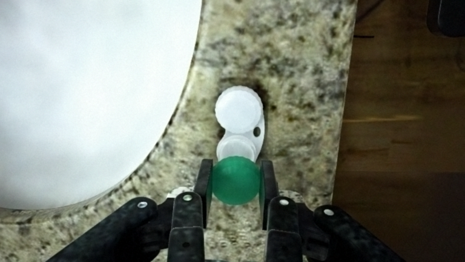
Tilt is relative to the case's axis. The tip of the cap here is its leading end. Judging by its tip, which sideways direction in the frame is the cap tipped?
Left
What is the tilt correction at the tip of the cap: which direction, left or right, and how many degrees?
Right, 5°
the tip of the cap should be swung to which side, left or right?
right
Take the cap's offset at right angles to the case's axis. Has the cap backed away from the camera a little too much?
Yes
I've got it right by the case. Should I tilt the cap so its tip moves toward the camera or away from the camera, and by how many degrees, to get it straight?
Tip away from the camera, 6°
